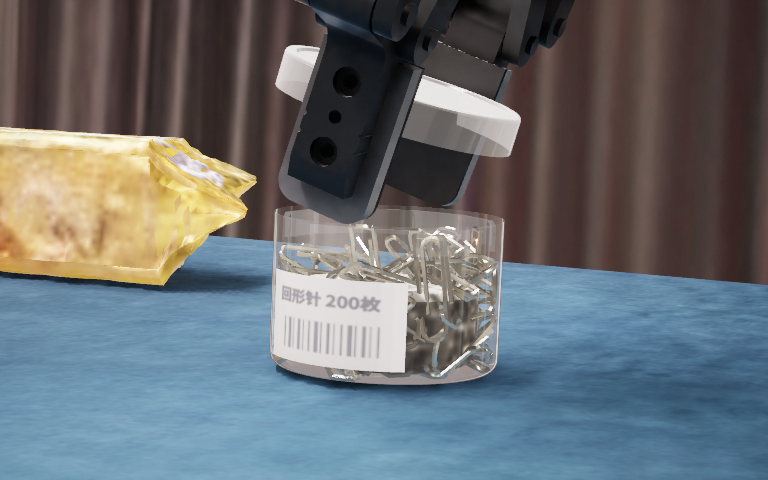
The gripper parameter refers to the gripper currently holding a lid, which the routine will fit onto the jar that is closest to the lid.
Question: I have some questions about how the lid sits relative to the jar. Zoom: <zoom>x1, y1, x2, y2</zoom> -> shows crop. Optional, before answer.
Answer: <zoom>190, 0, 600, 410</zoom>
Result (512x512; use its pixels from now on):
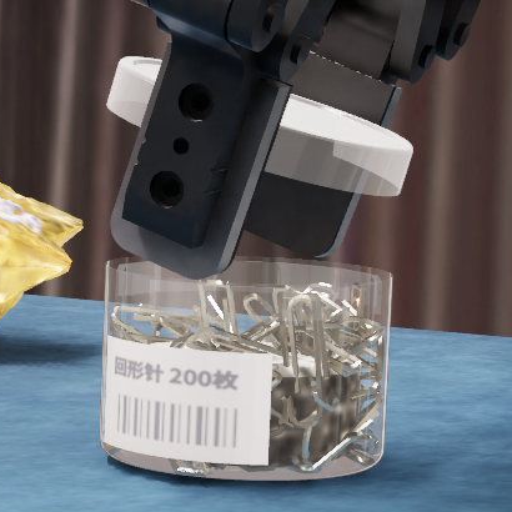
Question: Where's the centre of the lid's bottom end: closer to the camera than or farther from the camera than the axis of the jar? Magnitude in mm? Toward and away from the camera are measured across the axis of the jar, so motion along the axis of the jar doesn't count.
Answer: Can't tell exactly from this view: somewhere between 5.0 mm closer and 5.0 mm farther. I'd look again from closer, or from another side.
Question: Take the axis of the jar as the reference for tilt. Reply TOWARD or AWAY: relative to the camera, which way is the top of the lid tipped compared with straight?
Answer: TOWARD
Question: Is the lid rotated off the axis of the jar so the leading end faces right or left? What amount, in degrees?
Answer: left, 14°
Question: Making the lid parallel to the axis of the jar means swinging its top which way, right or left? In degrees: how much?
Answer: left, 14°
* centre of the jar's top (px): (249, 273)
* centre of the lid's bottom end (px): (253, 147)
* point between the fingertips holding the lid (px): (229, 240)
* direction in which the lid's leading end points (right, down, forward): [-0.29, 0.94, 0.18]
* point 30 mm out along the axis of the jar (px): (256, 113)
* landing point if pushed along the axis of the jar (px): (248, 273)
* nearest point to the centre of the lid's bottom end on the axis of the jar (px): (254, 147)
